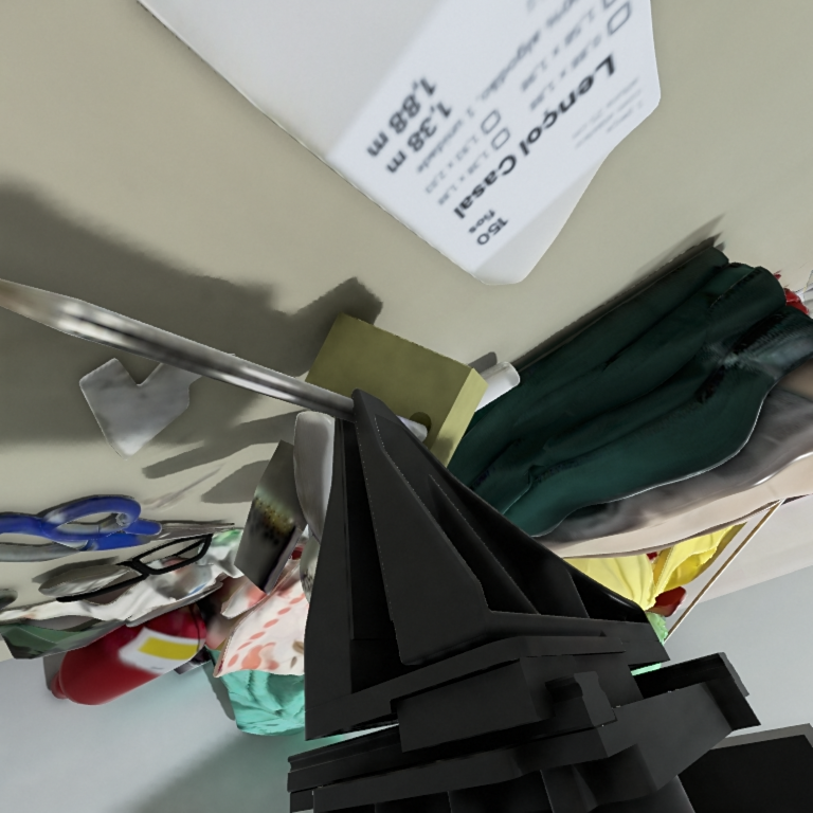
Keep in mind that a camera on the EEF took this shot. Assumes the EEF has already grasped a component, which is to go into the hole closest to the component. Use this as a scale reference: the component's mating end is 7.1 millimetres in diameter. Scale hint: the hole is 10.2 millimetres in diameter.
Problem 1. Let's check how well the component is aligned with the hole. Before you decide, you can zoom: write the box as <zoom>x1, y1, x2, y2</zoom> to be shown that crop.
<zoom>370, 380, 480, 490</zoom>
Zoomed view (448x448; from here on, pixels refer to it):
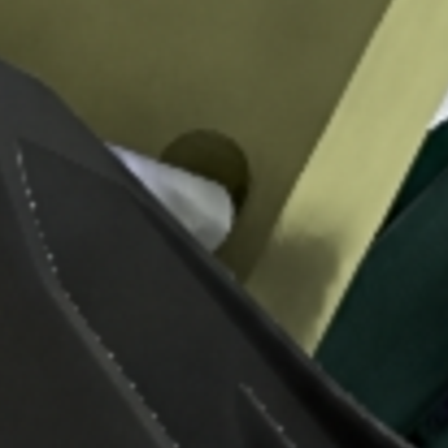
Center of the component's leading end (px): [203, 218]
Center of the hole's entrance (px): [200, 181]
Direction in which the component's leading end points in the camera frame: [0.67, 0.26, 0.70]
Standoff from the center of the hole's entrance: 2.7 mm
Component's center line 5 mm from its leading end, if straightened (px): [182, 211]
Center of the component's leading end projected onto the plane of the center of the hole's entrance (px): [213, 221]
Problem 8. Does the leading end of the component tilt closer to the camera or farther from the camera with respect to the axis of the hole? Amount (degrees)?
19 degrees closer
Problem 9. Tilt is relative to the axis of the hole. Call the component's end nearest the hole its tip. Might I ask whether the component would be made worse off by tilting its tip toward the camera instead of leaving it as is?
Yes
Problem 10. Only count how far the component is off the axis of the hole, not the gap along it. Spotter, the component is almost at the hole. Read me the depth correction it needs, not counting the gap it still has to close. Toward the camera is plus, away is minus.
-2.8 mm
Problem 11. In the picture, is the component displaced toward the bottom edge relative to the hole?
Yes
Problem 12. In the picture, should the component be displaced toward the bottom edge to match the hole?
No
